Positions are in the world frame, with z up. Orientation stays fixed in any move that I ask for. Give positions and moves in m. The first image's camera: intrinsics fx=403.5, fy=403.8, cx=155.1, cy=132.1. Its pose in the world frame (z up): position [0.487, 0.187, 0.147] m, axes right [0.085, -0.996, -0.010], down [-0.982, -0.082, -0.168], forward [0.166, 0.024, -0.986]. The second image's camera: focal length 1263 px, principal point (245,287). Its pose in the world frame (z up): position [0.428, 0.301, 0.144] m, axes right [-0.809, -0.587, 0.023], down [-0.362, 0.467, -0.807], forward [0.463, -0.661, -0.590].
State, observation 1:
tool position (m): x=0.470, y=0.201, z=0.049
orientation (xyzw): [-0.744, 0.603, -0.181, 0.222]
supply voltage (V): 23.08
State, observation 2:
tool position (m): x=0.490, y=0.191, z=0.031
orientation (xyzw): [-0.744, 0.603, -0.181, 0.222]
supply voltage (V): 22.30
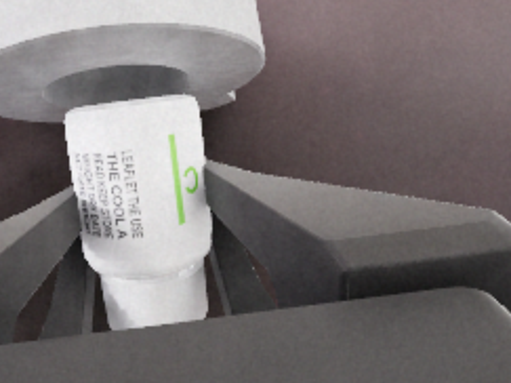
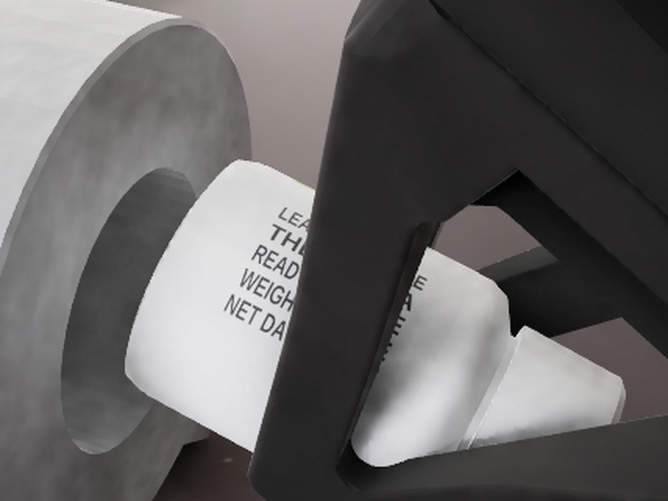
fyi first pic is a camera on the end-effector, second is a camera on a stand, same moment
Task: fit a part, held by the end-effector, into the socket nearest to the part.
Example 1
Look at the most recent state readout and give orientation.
[-0.744, 0.603, -0.181, 0.222]
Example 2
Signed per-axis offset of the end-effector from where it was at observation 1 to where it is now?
x=0.020, y=-0.010, z=-0.018
